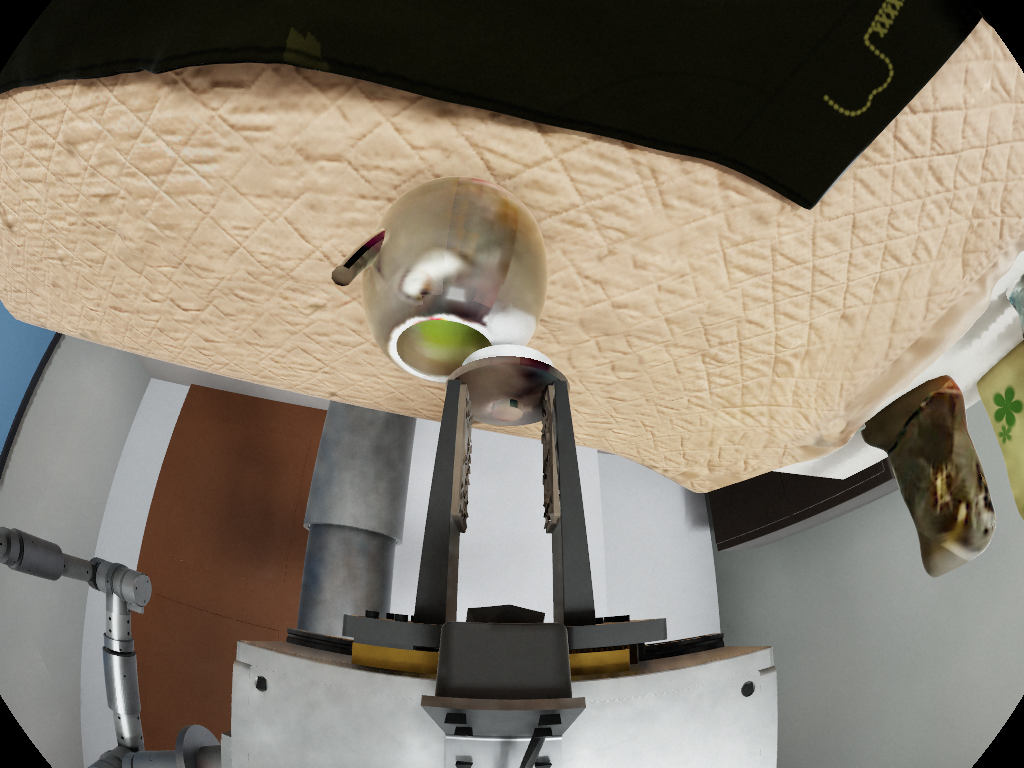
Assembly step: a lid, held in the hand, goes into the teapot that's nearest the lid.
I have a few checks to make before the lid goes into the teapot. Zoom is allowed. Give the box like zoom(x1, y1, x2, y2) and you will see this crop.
zoom(290, 200, 660, 570)
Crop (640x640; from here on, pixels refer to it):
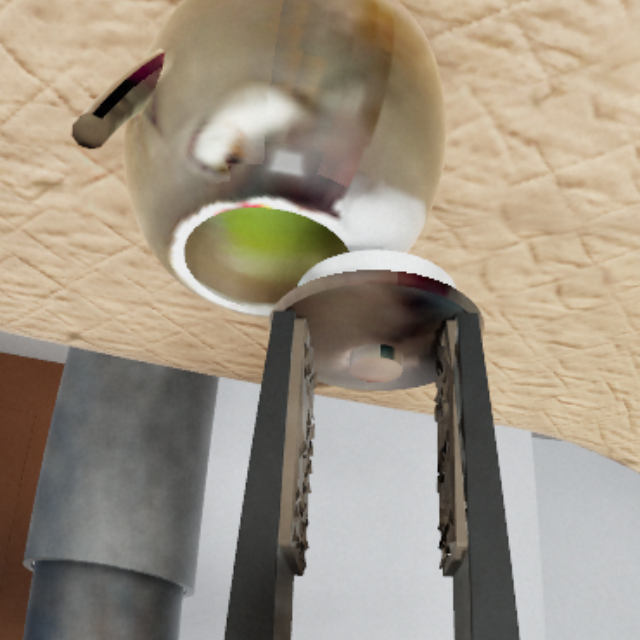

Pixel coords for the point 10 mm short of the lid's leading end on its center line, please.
(376, 338)

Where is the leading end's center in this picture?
(376, 299)

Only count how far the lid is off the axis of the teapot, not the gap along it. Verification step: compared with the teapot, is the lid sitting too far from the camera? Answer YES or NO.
NO

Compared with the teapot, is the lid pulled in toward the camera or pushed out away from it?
Pulled in

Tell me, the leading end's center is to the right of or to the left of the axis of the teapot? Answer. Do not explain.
right

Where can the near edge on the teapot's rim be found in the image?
(266, 207)

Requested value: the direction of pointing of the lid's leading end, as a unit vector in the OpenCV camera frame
[0.01, -0.85, 0.53]

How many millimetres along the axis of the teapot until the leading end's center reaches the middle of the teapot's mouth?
11 mm

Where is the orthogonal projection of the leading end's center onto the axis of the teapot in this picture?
(262, 303)

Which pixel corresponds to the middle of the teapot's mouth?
(267, 263)
